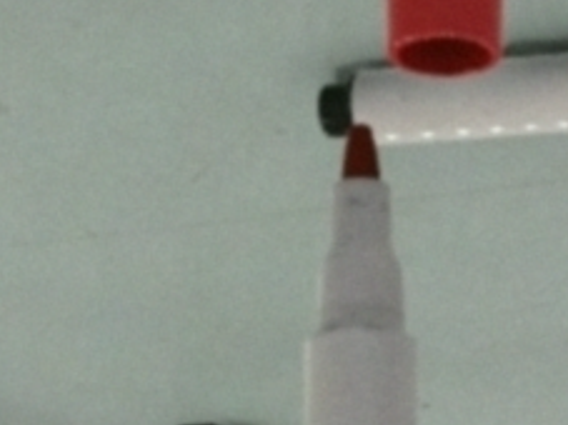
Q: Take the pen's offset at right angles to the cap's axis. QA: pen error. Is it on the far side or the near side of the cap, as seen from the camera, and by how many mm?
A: Far side, 5.7 mm
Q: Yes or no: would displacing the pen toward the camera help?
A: Yes
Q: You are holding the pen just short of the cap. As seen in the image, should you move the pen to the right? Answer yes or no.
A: Yes
